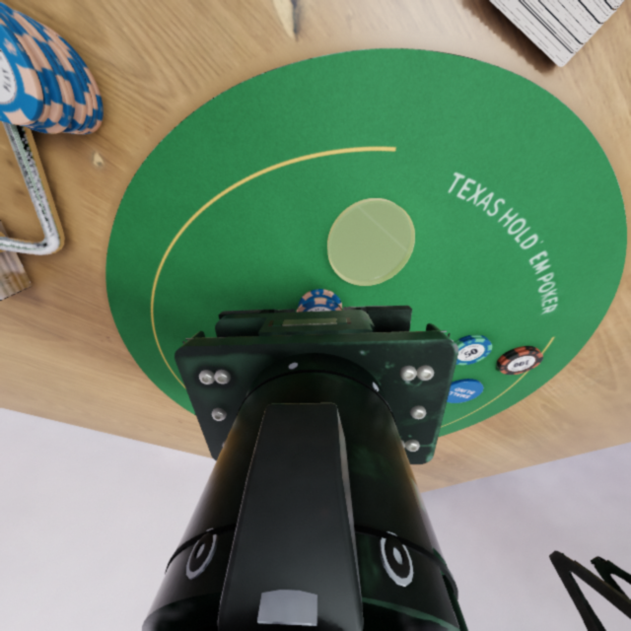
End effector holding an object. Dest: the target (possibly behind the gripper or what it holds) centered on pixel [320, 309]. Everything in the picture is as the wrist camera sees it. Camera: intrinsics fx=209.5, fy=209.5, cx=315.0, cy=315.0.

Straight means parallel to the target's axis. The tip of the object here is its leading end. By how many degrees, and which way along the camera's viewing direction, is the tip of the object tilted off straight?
6° toward the camera
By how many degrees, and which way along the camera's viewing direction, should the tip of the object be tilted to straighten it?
6° away from the camera
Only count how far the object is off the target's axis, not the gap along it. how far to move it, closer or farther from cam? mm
farther, 3.2 mm
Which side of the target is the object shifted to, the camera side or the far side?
The camera side, 3.2 mm.
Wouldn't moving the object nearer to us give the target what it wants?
No
